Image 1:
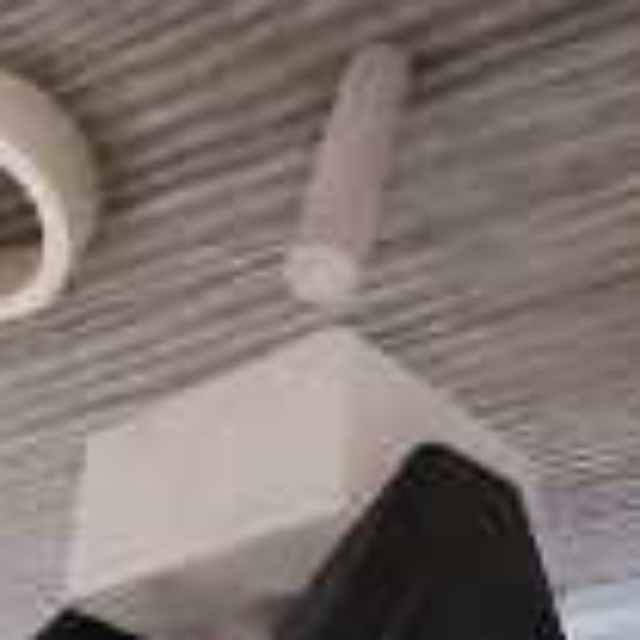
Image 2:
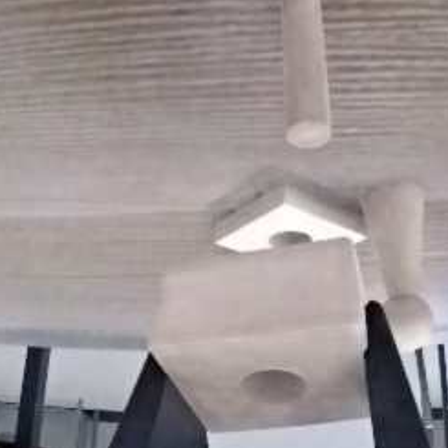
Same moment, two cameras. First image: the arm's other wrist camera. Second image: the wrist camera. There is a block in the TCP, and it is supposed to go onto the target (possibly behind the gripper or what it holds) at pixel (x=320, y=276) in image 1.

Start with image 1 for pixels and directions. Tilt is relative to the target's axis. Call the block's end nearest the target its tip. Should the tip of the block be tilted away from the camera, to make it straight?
Yes

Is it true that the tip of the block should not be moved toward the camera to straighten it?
Yes

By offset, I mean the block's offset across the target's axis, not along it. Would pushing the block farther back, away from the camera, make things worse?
No

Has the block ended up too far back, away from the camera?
No

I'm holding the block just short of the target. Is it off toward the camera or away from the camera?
It's off toward the camera.

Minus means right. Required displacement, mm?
3.6 mm

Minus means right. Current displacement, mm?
-3.6 mm

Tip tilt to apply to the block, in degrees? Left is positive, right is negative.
-11°

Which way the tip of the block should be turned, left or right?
It should be turned to the right.
